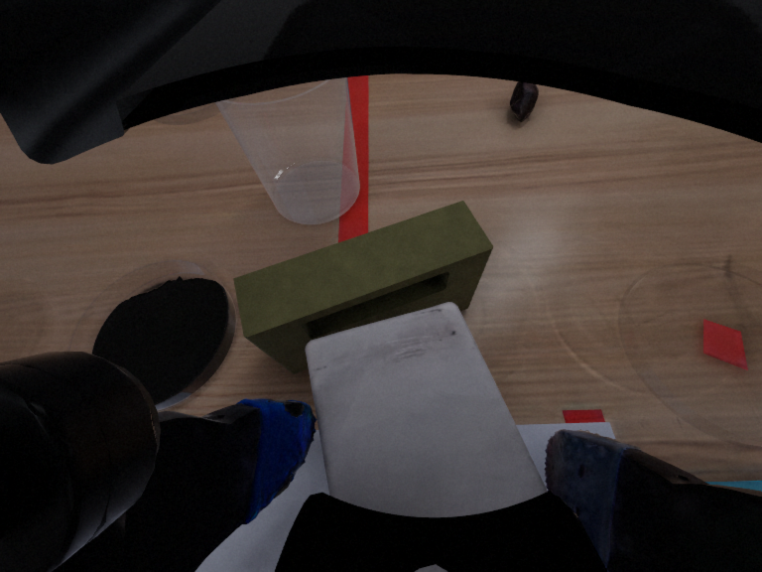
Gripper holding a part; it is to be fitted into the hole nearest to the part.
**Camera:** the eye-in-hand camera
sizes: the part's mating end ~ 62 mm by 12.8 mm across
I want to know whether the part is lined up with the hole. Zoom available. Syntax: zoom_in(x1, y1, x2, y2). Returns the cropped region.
zoom_in(250, 172, 650, 572)
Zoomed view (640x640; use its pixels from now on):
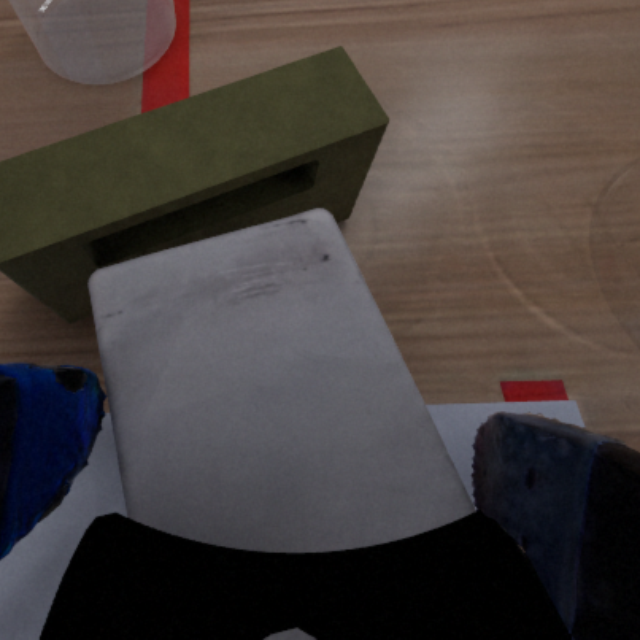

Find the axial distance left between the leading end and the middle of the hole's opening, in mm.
12

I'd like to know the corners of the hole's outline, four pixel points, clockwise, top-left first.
(79, 245), (320, 158), (313, 187), (97, 267)

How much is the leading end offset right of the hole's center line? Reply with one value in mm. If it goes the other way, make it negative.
-2

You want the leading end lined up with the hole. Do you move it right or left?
right

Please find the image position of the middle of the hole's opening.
(205, 214)

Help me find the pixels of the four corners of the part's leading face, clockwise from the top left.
(87, 267), (327, 202), (320, 226), (98, 288)

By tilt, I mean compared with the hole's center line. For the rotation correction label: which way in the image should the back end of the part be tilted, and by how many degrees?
Right, 3.3°

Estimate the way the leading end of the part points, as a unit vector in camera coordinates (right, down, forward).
[-0.27, -0.79, 0.55]

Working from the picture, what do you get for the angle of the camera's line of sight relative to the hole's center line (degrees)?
66.0

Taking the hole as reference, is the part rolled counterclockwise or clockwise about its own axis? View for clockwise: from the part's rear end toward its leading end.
clockwise

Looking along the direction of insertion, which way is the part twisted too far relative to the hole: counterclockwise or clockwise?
clockwise

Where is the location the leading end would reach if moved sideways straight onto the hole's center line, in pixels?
(220, 252)

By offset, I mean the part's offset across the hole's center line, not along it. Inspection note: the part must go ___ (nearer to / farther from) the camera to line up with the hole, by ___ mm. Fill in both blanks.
Farther from, 7 mm

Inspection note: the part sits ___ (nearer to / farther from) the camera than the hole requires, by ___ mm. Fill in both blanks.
Nearer to, 7 mm

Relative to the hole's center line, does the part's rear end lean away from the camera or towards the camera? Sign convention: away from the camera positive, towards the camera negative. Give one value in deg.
-6.4

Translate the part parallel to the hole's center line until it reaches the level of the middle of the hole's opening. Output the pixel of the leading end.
(195, 206)
